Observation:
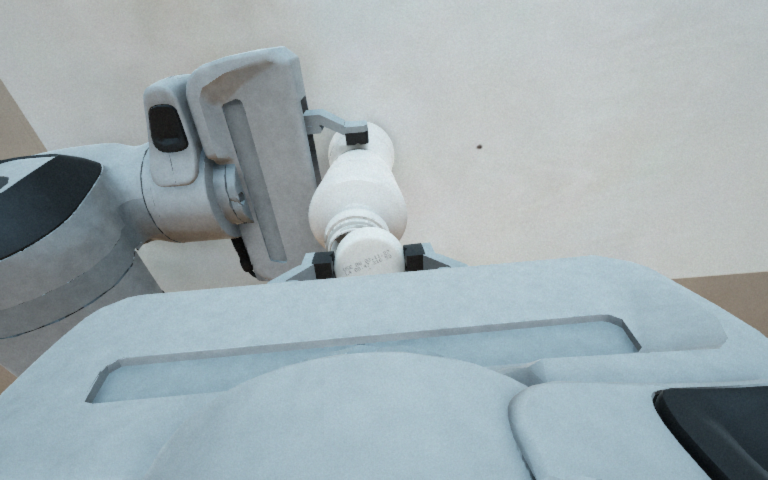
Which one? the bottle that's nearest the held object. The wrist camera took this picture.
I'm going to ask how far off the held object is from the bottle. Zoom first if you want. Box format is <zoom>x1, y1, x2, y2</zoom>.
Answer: <zoom>270, 170, 430, 330</zoom>
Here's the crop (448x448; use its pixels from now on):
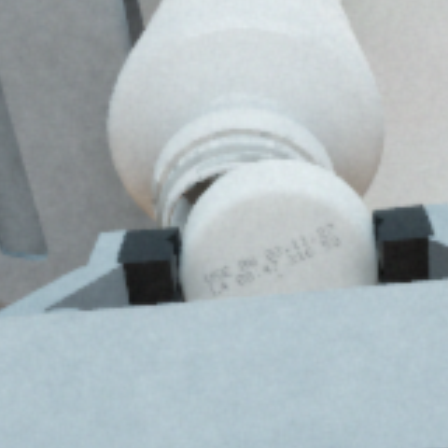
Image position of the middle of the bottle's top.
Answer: (242, 234)
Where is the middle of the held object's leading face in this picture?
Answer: (279, 249)
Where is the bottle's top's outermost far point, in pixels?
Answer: (242, 297)
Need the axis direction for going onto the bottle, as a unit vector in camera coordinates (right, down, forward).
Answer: [-0.04, -0.55, 0.83]
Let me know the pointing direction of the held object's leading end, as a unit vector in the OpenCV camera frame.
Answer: [-0.05, -0.37, 0.93]
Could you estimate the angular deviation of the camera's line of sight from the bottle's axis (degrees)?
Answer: 36°
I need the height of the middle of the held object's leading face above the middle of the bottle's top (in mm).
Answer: 6.0 mm
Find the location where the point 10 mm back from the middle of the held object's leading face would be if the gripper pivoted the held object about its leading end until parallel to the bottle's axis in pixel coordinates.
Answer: (280, 280)
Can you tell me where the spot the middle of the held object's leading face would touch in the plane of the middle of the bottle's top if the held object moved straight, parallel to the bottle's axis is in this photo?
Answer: (279, 231)
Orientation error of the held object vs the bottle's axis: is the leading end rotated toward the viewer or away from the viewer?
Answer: away
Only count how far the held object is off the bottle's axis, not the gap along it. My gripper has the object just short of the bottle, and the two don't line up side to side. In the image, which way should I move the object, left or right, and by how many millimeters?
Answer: Left, 7.6 mm
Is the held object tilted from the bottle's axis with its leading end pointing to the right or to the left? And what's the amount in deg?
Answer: 0°
